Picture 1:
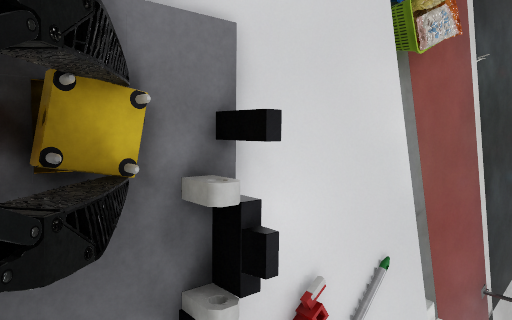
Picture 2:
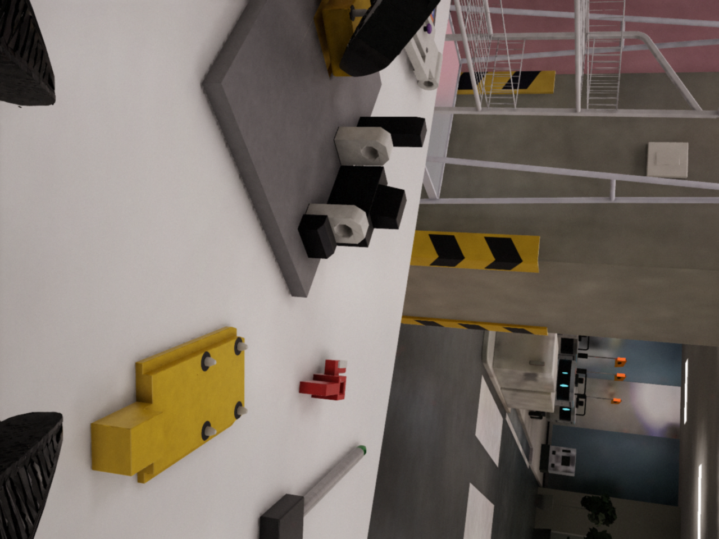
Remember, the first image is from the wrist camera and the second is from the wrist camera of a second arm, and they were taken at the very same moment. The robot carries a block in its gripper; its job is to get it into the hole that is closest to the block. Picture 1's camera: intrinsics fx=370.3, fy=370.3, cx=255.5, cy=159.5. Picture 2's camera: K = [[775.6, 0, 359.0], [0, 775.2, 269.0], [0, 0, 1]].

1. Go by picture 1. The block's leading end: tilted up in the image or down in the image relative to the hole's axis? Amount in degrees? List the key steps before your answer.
Leading end at (86, 126)
30 mm back along its center line: (106, 126)
If it were straight, that would be at (105, 126)
The difference has a component of 0.2 px up in the image
At about 2.16 px/mm, that's 0.2 / 2.16 = 0.1 mm
Its tail end leans asin(0.1 / 30) = 0° that way
Final answer: 0°
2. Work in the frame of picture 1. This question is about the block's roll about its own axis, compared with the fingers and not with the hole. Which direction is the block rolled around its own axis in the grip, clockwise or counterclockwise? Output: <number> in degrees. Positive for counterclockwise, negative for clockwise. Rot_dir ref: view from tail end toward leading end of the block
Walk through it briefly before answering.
Across its leading end, its midline runs from (79, 169) to (93, 84)
Square in the fingers, that would run from (86, 170) to (86, 82)
So it's rolled about 9° clockwise
Final answer: -9
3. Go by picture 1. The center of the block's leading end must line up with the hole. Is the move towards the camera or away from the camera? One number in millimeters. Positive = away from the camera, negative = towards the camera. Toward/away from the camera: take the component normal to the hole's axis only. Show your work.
Picture 1: leading end at (86, 126), hole at (83, 127)
Picture 2: leading end at (336, 29), hole at (331, 29)
Let g be the gap along the axis, d the offset away from picture 1's camera, and s the offset downward in picture 1
s ≈ -0.3 mm
In picture 1 it looks 1.5 mm out along the axis: 0.26 g + 0.97 d = 1.5
In picture 2 it looks 3.5 mm out along the axis: 0.94 g + 0.19 d - 0.28 s = 3.5
Solving: g = 3.5 mm, d = 0.6 mm
Final answer: -0.6
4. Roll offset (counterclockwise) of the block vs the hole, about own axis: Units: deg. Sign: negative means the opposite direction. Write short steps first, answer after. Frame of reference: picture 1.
Across its leading end, its midline runs from (79, 169) to (93, 84)
Matched to the hole, that would run from (87, 169) to (85, 82)
So it's rolled about 11° clockwise
Final answer: -11
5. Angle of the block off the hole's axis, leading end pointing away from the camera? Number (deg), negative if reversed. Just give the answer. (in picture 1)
-1
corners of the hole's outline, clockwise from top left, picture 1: (29, 77), (126, 85), (128, 169), (33, 175)
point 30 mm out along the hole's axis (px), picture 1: (101, 127)
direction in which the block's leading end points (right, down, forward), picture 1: [-0.65, -0.06, 0.76]
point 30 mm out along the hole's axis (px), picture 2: (374, 27)
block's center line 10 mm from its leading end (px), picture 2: (351, 29)
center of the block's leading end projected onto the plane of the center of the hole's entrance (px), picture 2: (332, 29)
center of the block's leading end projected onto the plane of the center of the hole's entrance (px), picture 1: (84, 126)
